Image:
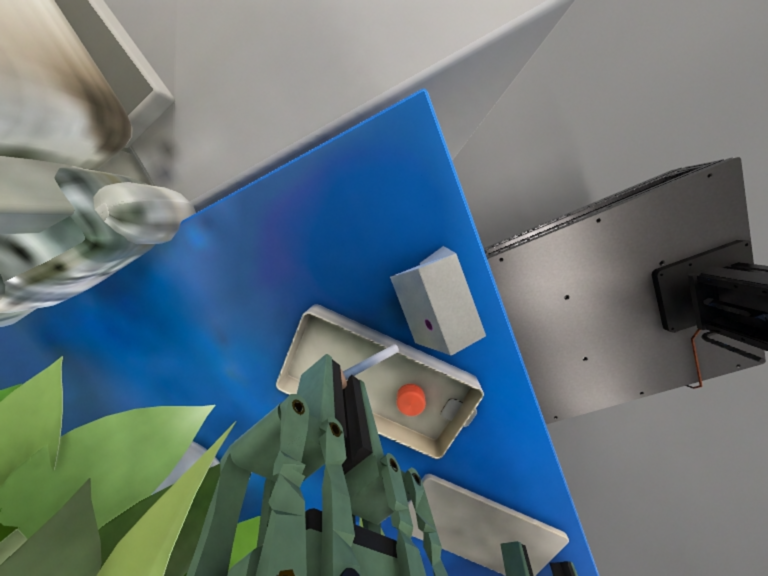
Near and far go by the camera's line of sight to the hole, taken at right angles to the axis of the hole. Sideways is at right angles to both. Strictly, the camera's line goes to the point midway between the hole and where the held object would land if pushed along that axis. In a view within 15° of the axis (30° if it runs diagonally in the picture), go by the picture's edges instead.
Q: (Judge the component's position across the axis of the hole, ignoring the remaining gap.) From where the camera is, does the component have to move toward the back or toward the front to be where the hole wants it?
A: front

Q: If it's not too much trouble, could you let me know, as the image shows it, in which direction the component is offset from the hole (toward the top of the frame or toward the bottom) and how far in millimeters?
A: Toward the bottom of the frame, 4 mm
